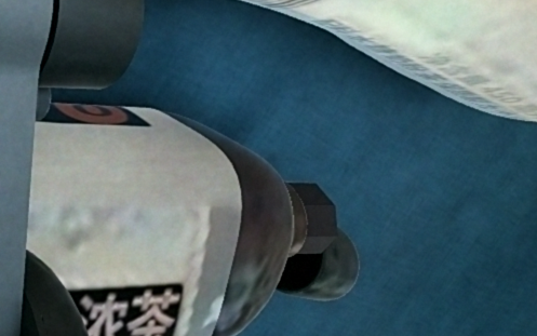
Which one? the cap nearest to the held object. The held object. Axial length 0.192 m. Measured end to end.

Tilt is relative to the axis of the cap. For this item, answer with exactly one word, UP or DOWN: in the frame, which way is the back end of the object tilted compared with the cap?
DOWN

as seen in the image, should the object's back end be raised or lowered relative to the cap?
it should be raised.

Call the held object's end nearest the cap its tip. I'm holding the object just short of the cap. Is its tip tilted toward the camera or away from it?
Toward the camera.

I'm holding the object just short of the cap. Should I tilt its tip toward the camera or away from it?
Away from the camera.

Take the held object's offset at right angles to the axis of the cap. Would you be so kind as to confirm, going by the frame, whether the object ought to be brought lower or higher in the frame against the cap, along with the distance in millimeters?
Lower, 12.7 mm

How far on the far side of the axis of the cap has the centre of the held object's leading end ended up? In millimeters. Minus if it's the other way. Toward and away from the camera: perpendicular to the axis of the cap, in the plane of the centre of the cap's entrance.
-8.5

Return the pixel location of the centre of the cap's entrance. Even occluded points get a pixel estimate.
[286, 250]

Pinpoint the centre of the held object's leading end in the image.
[306, 215]

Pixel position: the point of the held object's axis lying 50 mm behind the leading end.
[170, 216]

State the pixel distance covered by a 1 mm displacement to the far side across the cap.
2.8

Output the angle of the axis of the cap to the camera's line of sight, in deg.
38°

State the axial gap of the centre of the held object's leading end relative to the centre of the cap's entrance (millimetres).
4.6 mm

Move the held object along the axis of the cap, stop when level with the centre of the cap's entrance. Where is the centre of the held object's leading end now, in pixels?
[316, 218]
